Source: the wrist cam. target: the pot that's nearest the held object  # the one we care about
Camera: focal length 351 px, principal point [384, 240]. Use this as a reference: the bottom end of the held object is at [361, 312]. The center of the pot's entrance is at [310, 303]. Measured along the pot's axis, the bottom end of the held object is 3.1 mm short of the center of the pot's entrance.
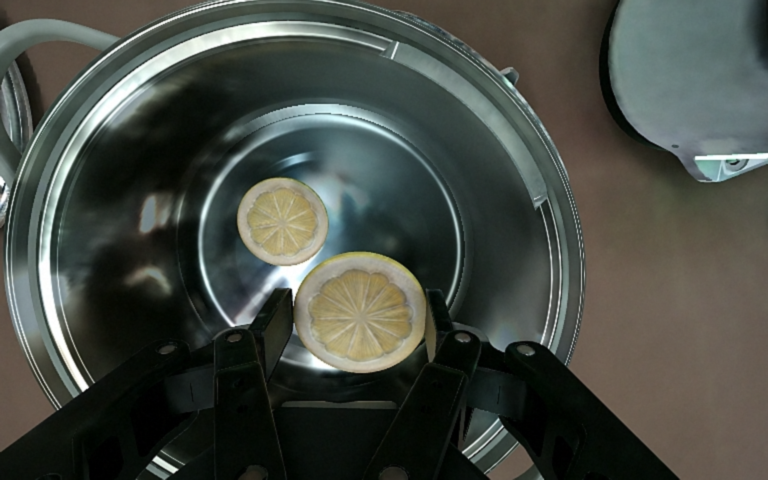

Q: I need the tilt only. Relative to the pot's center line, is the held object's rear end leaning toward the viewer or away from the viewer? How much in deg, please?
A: away, 5.4°

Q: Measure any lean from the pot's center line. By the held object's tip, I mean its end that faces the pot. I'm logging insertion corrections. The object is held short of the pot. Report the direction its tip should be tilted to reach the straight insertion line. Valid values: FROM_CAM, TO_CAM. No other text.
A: FROM_CAM

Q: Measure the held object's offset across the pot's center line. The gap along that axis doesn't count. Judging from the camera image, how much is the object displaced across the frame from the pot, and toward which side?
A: 23.8 mm toward the right

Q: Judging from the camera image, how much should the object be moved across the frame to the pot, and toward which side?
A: 23.8 mm toward the left

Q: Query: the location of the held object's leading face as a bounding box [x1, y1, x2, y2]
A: [295, 250, 426, 367]

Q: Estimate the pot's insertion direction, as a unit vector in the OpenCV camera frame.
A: [-0.04, -0.23, 0.97]

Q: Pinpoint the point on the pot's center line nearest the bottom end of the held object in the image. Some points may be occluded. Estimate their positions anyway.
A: [308, 306]

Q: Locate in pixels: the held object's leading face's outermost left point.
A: [295, 298]

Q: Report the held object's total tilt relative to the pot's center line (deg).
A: 5.4°
